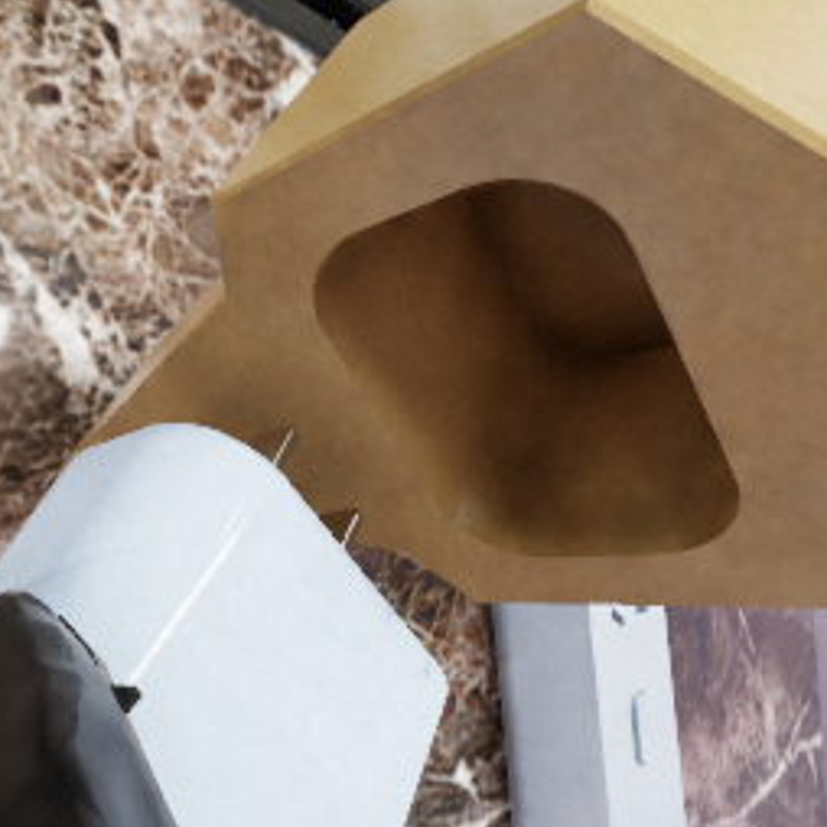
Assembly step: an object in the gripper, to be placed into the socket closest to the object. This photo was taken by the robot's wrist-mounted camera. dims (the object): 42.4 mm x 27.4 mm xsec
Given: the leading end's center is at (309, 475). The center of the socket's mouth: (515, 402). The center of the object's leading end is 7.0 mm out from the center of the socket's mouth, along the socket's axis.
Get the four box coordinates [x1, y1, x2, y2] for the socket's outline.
[314, 179, 739, 557]

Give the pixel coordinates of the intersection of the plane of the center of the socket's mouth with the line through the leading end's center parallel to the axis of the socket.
(334, 431)

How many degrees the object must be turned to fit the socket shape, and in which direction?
3° clockwise

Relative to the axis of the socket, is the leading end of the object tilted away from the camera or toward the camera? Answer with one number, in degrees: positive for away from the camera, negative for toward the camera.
3

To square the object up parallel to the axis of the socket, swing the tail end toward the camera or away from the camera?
away

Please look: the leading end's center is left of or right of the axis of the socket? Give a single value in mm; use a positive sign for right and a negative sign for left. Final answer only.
-14.5

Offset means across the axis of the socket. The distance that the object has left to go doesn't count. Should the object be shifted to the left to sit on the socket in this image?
No

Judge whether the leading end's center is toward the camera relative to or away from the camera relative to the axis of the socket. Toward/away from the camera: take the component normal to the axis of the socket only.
away

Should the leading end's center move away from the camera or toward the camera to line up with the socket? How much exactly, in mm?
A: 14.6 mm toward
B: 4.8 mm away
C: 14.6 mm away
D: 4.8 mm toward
A
